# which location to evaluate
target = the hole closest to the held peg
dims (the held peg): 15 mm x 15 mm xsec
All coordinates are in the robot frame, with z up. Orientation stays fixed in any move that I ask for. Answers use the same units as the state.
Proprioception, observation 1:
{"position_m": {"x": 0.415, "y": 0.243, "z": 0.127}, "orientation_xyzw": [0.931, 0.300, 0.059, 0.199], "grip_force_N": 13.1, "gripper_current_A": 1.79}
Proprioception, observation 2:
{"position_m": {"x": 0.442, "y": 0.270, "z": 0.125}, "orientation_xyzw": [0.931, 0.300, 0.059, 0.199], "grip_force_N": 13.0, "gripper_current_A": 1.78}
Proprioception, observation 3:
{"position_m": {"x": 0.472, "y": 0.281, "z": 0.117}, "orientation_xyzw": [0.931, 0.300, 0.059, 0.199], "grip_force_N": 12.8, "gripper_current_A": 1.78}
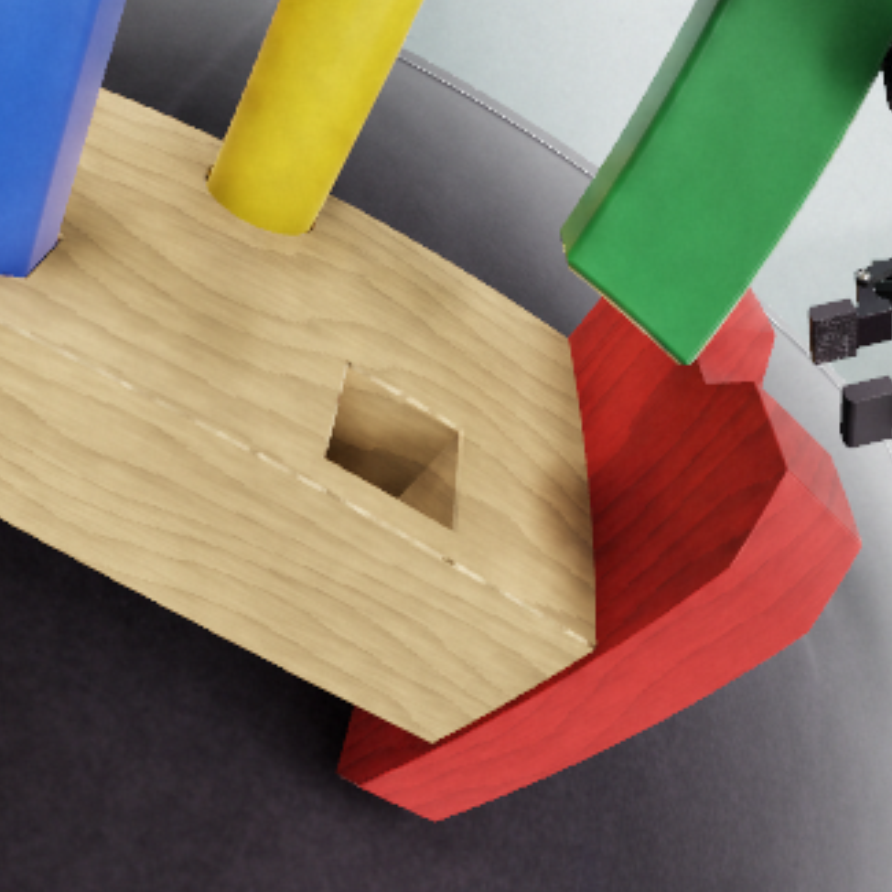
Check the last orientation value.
[0.931, 0.300, 0.059, 0.199]
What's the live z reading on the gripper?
0.117
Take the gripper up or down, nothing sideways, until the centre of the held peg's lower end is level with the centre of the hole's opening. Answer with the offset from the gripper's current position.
{"x": 0.000, "y": 0.000, "z": -0.025}
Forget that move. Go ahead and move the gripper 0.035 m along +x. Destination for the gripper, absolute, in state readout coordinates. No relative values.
{"x": 0.507, "y": 0.281, "z": 0.117}
